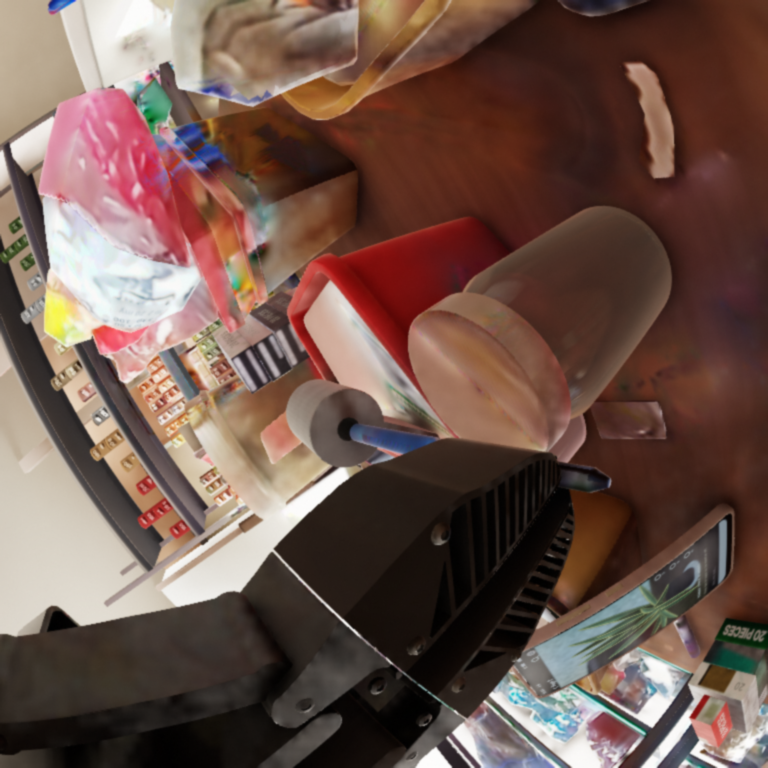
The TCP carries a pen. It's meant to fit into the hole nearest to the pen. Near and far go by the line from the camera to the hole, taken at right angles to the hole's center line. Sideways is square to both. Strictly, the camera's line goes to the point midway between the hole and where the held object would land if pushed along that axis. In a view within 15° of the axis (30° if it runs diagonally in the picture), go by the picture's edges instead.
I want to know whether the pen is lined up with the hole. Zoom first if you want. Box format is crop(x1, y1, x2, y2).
crop(300, 380, 400, 480)
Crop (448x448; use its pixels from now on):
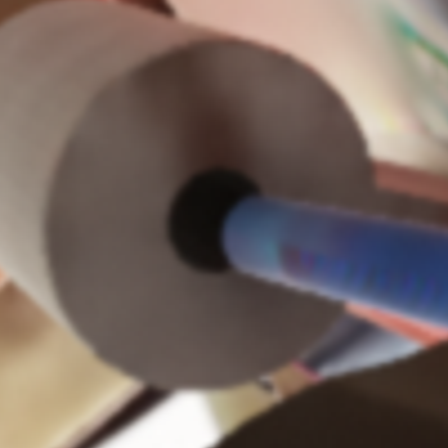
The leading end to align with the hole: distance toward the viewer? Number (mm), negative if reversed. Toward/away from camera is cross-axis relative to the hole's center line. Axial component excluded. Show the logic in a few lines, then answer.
Leading end at [245, 231], hole at [217, 220]
Gap along the axis ≈ 0.9 mm
Pushed straight in, it lands at [241, 229]
Its miss has a component of 25.3 px away from the viewer
Scale that way ≈ 8.92 px/mm
Offset = 25.3 / 8.92 = 2.8 mm
Final answer: 2.8
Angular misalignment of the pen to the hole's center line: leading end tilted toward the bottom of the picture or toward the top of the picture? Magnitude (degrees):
Down, 8 degrees
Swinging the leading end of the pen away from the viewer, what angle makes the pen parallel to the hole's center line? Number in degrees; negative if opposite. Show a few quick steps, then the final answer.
Leading end at [245, 231]
30 mm back along its center line: [420, 271]
If it were straight, that would be at [381, 306]
The difference has a component of 19.8 px away from the viewer
At about 9.88 px/mm, that's 19.8 / 9.88 = 2.0 mm
Its back end leans asin(2.0 / 30) = 4° that way, so its leading end points toward the viewer
Final answer: 4
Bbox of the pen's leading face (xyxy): [215, 198, 274, 265]
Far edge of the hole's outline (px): [260, 244]
